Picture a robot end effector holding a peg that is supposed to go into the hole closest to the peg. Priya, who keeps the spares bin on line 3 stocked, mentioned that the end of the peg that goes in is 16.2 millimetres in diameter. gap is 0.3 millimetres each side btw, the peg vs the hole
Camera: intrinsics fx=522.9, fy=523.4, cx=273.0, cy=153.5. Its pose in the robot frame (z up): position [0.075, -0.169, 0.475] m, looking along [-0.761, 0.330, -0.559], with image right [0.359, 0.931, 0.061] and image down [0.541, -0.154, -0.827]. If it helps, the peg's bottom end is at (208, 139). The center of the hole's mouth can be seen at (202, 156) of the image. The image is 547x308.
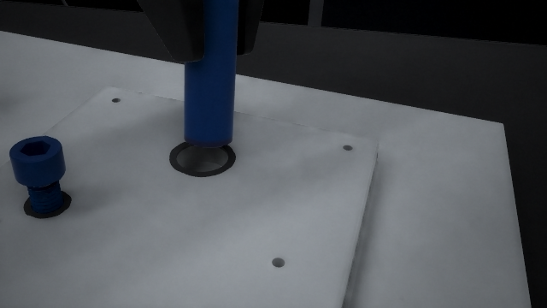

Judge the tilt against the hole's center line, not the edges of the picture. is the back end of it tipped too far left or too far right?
right
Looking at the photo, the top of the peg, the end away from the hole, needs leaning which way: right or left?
left
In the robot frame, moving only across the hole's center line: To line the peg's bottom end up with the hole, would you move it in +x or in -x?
+x
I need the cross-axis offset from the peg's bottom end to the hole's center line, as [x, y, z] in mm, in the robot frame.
[3.1, -2.9, 0.0]
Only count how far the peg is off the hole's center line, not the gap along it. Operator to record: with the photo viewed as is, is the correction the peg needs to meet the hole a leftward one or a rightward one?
Leftward
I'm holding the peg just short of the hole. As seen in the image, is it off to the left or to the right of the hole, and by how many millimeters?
To the right, 2.0 mm
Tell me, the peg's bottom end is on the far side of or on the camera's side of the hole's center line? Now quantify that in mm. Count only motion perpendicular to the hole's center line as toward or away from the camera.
3.7 mm to the far side
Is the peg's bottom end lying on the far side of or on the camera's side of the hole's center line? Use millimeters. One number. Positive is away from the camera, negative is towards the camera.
3.7
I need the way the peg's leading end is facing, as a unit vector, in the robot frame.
[0.19, -0.09, -0.98]
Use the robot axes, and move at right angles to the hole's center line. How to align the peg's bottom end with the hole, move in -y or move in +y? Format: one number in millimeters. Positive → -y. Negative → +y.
2.9
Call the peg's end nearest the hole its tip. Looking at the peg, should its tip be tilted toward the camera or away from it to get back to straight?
away
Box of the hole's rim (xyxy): [176, 142, 228, 171]
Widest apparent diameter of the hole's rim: 52 px
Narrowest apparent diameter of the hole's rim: 29 px
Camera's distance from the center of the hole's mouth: 17.5 cm
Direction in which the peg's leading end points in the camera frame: [-0.07, 0.92, 0.38]
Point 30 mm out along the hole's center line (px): (200, 73)
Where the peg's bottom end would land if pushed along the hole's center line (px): (208, 150)
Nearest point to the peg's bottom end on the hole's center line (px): (202, 145)
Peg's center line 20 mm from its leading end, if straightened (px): (207, 85)
